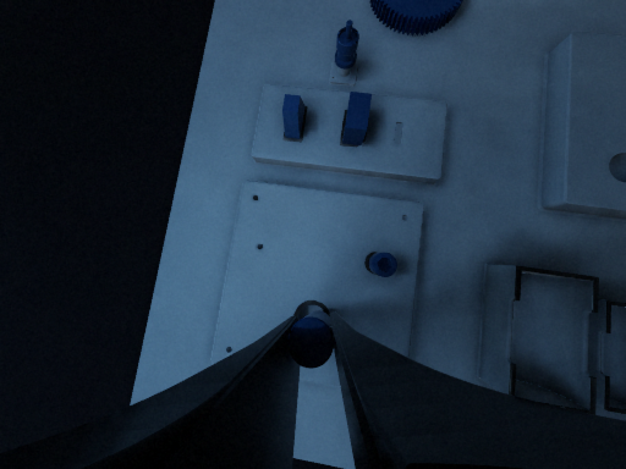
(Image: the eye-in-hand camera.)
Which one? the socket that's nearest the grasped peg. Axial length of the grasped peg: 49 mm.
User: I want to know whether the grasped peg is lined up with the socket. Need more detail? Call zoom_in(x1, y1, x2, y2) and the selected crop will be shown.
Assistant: zoom_in(230, 270, 410, 450)
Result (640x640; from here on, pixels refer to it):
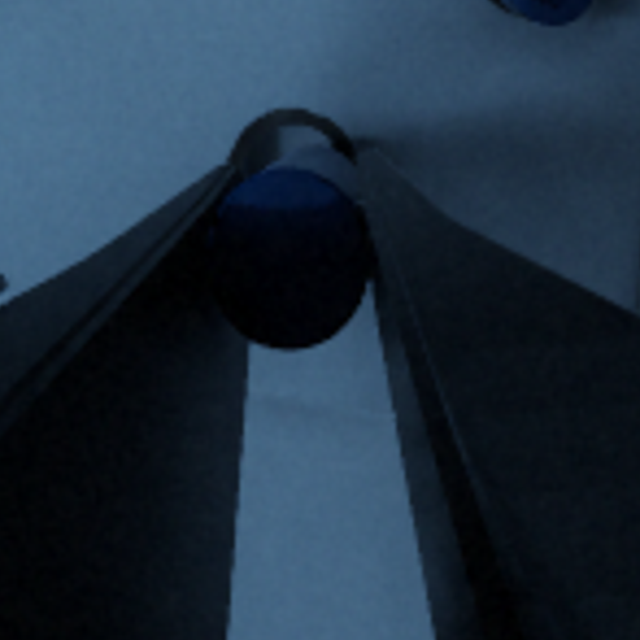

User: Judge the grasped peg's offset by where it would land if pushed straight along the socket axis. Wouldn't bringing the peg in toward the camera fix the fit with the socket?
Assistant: Yes

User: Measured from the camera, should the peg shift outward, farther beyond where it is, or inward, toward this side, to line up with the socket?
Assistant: Inward

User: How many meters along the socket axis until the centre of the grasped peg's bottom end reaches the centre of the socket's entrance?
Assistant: 0.0022 m

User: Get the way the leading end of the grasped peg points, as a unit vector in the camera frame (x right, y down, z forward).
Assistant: [0.08, 0.30, 0.95]

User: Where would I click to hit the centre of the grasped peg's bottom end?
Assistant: (315, 198)

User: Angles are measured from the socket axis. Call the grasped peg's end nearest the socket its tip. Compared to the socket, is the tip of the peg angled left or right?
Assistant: Right.

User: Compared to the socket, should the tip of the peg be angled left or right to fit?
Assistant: Left.

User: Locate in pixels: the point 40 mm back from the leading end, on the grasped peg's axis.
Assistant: (294, 240)

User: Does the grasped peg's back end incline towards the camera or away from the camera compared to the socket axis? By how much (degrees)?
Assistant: towards, 11.8°

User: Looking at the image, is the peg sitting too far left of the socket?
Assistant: No

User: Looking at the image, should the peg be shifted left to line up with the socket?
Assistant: Yes

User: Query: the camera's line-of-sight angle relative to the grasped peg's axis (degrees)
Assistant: 6.8°

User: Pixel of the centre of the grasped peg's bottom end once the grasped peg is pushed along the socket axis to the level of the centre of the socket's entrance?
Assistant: (315, 193)
